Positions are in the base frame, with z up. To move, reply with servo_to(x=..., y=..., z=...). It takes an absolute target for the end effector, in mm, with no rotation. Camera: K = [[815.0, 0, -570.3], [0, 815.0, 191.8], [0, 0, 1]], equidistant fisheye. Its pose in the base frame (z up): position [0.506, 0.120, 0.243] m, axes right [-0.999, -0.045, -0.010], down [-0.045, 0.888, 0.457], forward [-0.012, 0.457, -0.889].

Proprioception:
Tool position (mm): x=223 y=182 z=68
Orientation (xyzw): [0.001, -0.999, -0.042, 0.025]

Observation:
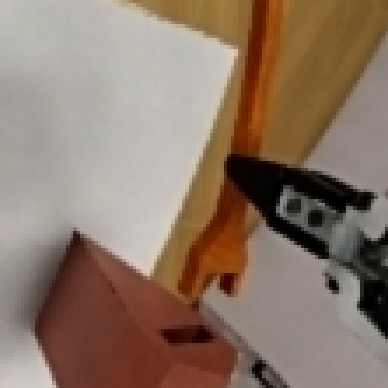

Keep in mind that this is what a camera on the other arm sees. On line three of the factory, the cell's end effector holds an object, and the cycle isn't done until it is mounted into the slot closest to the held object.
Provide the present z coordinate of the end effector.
68 mm

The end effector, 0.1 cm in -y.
servo_to(x=223, y=181, z=68)
